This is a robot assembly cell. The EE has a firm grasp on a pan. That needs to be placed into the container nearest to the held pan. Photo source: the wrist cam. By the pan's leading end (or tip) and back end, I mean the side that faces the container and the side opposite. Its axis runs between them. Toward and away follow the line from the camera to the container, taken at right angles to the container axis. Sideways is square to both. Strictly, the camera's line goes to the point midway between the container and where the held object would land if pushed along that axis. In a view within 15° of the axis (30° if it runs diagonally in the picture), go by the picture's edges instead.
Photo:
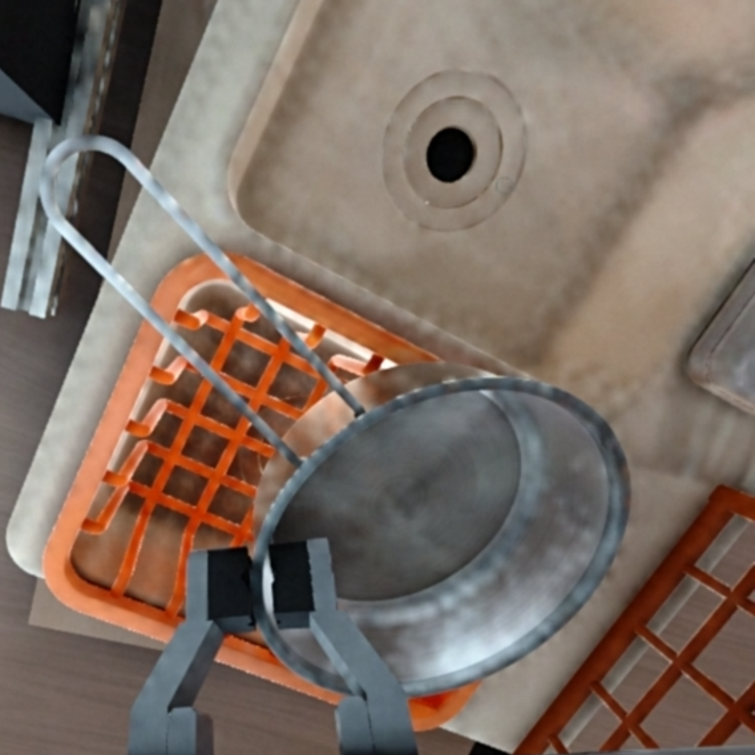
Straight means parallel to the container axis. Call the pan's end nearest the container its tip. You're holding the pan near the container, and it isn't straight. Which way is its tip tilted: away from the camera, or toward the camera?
toward
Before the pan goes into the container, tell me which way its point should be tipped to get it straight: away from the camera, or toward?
Away
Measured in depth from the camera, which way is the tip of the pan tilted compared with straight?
Toward the camera
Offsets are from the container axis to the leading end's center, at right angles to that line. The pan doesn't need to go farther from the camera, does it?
Yes, it does.
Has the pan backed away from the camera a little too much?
No
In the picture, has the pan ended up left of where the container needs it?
No
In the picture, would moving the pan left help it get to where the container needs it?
Yes
